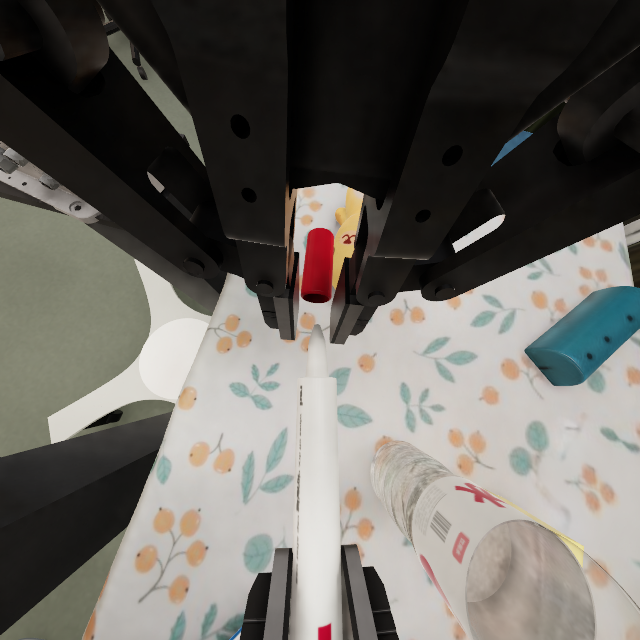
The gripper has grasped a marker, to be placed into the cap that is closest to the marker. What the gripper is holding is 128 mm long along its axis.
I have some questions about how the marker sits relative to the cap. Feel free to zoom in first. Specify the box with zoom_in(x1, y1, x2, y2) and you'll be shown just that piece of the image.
zoom_in(270, 260, 380, 370)
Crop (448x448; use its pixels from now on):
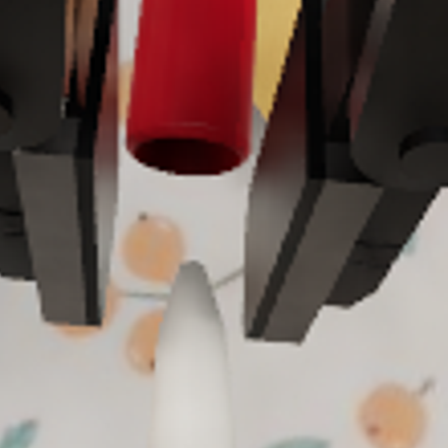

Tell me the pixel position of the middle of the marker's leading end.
(192, 264)

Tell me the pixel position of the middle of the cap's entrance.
(186, 157)

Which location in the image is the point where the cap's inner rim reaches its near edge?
(188, 137)

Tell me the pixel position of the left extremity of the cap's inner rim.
(132, 153)

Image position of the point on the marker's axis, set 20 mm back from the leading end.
(191, 428)

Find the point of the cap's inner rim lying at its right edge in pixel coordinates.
(240, 161)

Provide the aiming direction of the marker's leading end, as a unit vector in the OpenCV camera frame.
[0.00, -0.94, 0.34]

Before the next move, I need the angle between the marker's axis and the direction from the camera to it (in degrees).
72°

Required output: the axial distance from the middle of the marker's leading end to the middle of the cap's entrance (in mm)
13.9 mm

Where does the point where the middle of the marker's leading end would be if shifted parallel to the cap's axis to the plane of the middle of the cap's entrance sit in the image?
(200, 158)

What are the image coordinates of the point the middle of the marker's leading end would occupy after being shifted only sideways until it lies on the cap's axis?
(178, 262)

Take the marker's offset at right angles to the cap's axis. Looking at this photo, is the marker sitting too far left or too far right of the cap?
It's sitting too far right.

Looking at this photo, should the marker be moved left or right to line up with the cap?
It should be moved left.

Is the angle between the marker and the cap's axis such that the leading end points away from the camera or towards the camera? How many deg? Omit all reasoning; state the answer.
Away, 5°
